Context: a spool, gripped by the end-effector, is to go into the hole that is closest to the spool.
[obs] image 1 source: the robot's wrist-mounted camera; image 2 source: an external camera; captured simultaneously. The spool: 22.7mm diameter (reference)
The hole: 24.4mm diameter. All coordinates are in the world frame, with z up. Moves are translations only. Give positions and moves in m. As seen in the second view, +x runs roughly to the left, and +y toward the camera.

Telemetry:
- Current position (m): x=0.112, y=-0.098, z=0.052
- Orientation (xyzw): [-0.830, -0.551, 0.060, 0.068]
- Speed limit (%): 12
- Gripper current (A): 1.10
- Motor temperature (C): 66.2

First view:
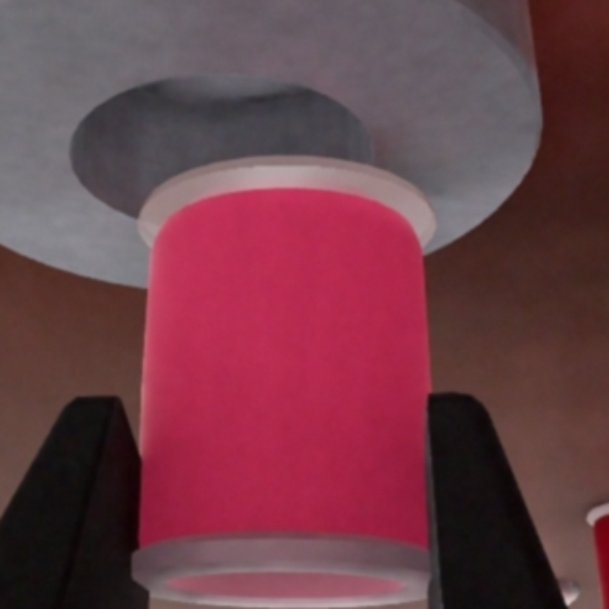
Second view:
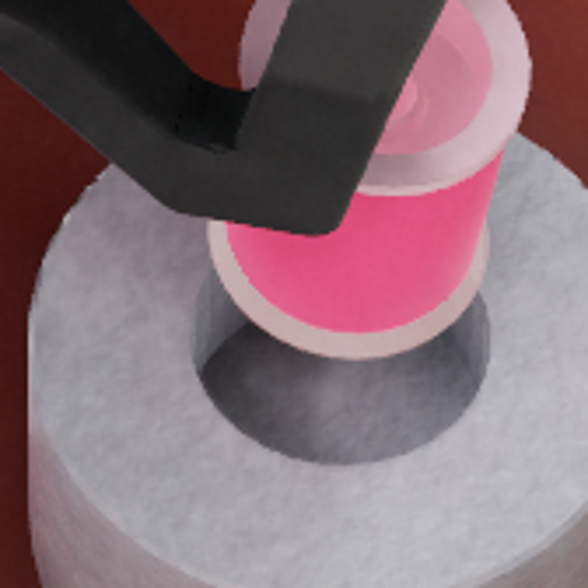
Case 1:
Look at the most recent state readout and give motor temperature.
66.2 C
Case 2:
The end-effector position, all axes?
x=0.112, y=-0.098, z=0.052
